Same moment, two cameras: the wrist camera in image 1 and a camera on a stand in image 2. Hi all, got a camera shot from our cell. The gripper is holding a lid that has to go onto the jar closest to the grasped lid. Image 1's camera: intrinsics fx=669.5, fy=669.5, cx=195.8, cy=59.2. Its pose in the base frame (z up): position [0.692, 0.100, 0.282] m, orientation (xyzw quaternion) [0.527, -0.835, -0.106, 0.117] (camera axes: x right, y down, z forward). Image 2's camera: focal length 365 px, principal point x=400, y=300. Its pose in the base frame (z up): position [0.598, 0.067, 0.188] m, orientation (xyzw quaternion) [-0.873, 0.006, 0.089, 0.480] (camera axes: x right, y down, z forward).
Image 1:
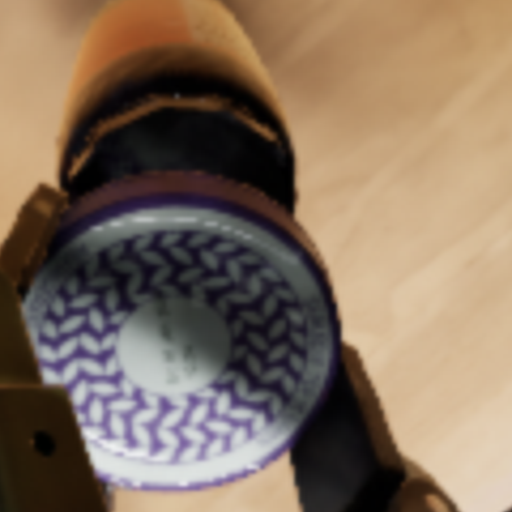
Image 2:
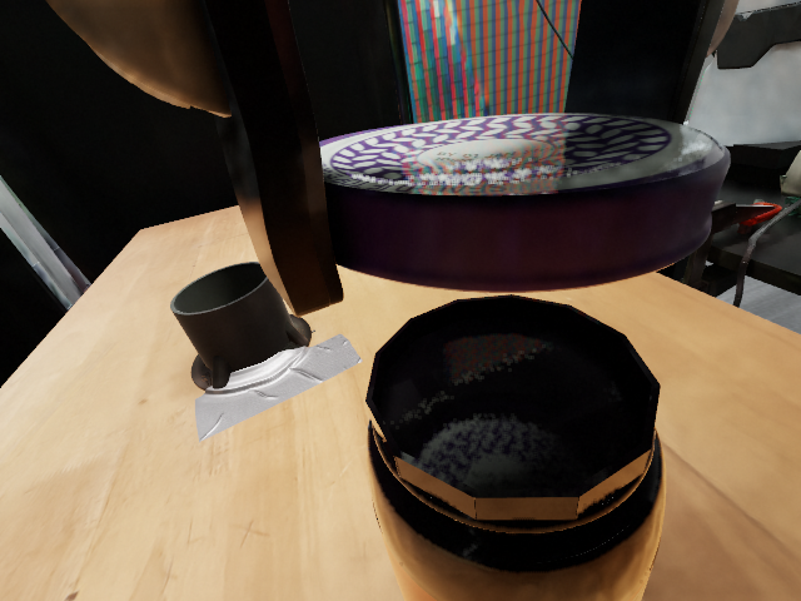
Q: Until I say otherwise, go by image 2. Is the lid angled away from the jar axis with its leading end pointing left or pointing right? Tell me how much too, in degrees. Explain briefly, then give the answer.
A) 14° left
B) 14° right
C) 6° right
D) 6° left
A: Leading end at x=480, y=200
10 mm back along its center line: x=484, y=141
If it were straight, that would be at x=477, y=142
The difference has a component of 6.2 px right
At about 6.11 px/mm, that's 6.2 / 6.11 = 1.0 mm
Its rear end leans asin(1.0 / 10) = 6° that way, so its leading end points left
Answer: D
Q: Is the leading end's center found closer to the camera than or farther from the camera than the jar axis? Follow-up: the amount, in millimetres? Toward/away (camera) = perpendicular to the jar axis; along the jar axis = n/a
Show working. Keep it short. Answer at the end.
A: Image 2: leading end at x=480, y=200, jar at x=498, y=366
Image 1: leading end at x=174, y=321, jar at x=183, y=213
Let g be the gap along the axis, d the offset away from image 2's camera, and s the offset to the right in image 2
s ≈ -2.2 mm
In image 2 it looks 30.0 mm out along the axis: 0.73 g + 0.68 d + 0.01 s = 30.0
In image 1 it looks -4.5 mm across the axis (right is positive): -0.98 d - 0.22 s = -4.5
Solving: g = 36.4 mm, d = 5.1 mm
Answer: 5.1 mm farther
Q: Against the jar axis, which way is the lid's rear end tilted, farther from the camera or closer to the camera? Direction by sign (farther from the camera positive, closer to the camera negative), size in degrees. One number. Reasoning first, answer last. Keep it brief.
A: Leading end at x=480, y=200
10 mm back along its center line: x=484, y=141
If it were straight, that would be at x=477, y=142
The difference has a component of 0.2 px farther from the camera
At about 1.14 px/mm, that's 0.2 / 1.14 = 0.2 mm
Its rear end leans asin(0.2 / 10) = 1° that way, so its leading end points closer to the camera
Answer: +1
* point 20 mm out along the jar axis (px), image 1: x=188, y=259
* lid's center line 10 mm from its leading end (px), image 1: x=174, y=352
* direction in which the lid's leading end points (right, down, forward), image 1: [-0.03, -0.22, 0.98]
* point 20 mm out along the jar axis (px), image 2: x=496, y=290
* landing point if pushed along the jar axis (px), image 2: x=487, y=351
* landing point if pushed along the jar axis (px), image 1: x=167, y=227
